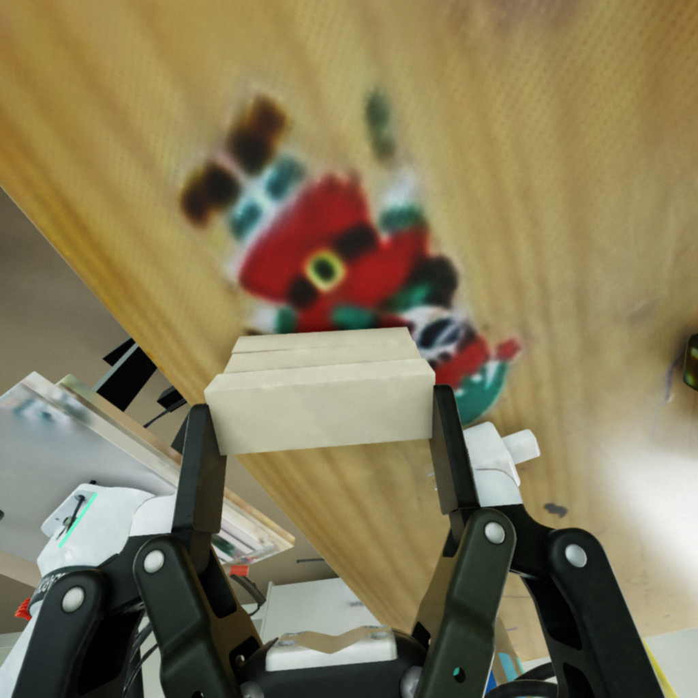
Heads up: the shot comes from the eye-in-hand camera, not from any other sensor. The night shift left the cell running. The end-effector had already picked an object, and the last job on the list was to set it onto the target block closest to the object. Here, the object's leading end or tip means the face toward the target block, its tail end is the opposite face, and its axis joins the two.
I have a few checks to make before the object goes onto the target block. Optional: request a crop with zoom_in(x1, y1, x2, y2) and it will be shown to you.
zoom_in(90, 180, 500, 590)
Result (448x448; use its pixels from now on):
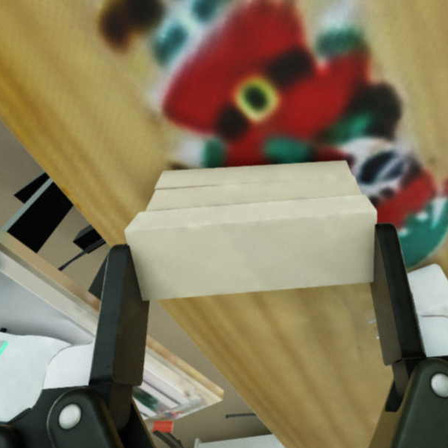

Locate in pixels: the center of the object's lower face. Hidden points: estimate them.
(256, 236)

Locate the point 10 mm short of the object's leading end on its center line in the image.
(255, 251)

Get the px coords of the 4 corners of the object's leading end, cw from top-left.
(138, 211), (365, 193), (365, 260), (152, 277)

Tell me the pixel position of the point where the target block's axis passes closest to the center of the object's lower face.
(256, 242)

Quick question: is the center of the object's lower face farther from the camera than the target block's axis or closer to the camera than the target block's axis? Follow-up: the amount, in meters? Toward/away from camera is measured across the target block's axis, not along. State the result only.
Closer, 0.002 m

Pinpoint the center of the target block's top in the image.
(256, 230)

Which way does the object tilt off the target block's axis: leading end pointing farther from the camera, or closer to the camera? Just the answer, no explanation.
Farther

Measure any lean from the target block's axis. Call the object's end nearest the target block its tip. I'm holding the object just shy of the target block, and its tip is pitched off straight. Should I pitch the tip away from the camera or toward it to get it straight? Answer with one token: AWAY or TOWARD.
TOWARD

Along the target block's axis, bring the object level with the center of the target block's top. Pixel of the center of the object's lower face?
(256, 225)

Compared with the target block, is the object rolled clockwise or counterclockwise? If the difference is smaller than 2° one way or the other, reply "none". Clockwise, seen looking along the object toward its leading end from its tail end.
none

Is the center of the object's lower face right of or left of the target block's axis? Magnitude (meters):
0.000 m

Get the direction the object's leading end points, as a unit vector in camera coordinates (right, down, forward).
[-0.04, -0.32, 0.95]

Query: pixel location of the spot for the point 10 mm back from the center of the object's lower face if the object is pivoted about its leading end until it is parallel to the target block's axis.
(255, 256)

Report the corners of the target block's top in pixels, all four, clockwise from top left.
(143, 209), (363, 193), (360, 249), (159, 264)

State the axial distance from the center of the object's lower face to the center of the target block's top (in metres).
0.007 m
